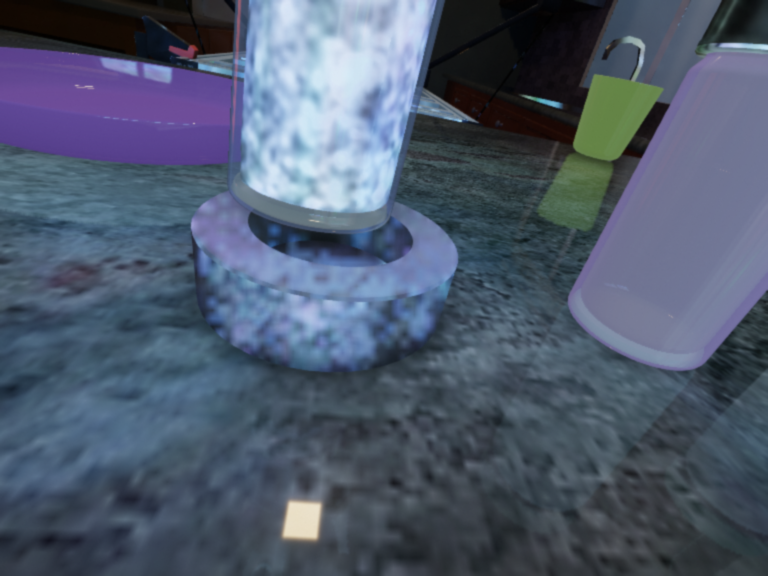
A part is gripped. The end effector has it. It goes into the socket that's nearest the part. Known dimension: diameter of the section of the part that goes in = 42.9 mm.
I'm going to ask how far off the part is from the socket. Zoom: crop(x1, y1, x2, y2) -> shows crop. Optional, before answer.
crop(130, 0, 510, 380)
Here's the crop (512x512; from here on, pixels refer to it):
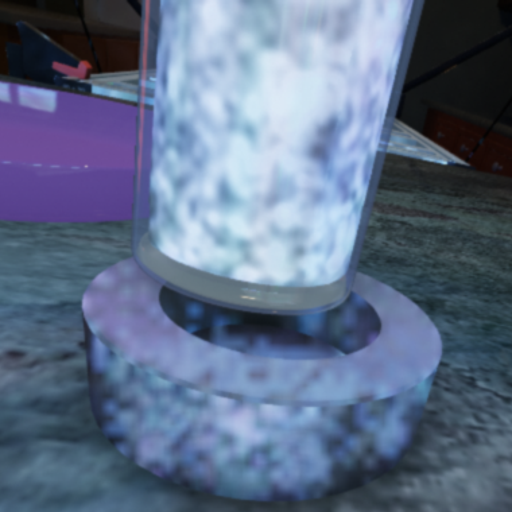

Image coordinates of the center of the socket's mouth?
(274, 304)

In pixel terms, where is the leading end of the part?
(245, 277)

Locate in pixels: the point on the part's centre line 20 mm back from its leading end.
(260, 173)

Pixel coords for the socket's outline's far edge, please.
(276, 266)

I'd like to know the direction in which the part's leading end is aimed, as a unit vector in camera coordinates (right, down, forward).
[-0.23, 0.86, 0.45]

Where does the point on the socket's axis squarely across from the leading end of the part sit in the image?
(277, 285)

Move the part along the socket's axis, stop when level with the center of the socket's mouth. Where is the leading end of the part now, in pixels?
(243, 296)

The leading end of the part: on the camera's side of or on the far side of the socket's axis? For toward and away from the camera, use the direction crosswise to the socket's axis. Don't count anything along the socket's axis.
far side

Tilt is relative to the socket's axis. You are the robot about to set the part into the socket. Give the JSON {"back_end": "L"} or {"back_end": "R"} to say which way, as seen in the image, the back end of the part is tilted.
{"back_end": "R"}

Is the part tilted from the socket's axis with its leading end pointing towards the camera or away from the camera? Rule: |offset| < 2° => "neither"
towards
